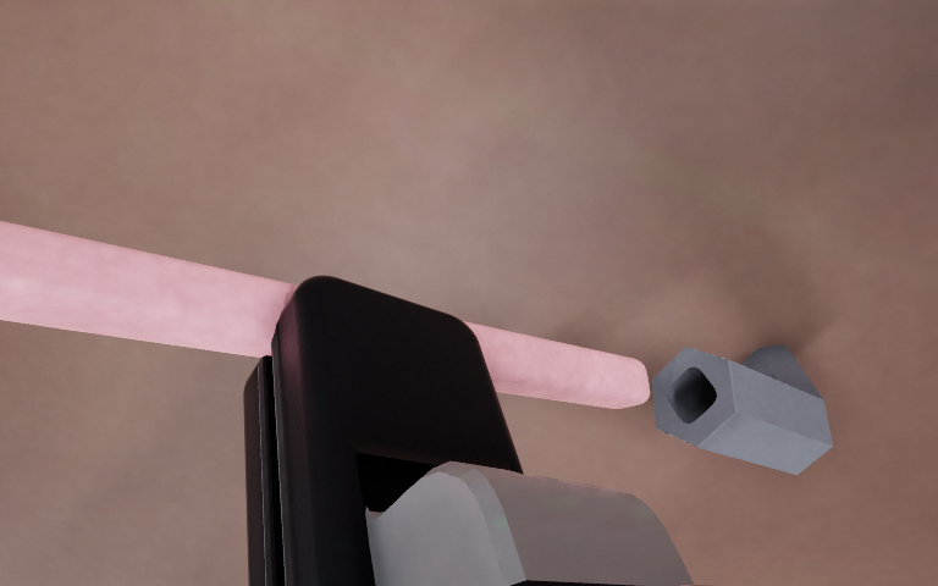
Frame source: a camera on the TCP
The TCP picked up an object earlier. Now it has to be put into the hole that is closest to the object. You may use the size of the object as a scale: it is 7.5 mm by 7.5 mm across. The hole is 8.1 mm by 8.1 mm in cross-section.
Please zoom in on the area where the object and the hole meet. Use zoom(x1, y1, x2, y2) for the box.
zoom(510, 240, 790, 520)
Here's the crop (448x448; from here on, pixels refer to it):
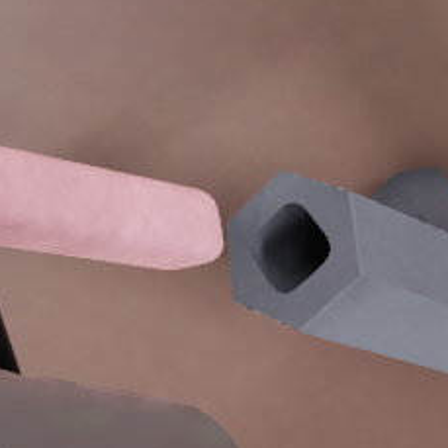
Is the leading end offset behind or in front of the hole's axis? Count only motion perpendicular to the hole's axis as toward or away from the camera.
Behind
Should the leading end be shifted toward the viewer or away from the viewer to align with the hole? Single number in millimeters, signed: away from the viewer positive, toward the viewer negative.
-2.9
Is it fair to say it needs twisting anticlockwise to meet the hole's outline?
Yes
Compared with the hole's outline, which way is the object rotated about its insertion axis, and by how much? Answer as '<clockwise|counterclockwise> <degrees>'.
clockwise 29
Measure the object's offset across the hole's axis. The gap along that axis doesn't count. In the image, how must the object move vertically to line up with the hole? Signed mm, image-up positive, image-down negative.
+1.6 mm
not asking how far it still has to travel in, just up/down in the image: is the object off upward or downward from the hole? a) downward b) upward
a
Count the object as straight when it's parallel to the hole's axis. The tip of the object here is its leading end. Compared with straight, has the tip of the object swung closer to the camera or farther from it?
farther
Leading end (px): (199, 232)
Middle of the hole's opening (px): (288, 247)
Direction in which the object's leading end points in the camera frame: [0.75, 0.20, 0.63]
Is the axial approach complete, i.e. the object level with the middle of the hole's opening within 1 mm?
No
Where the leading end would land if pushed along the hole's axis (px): (262, 254)
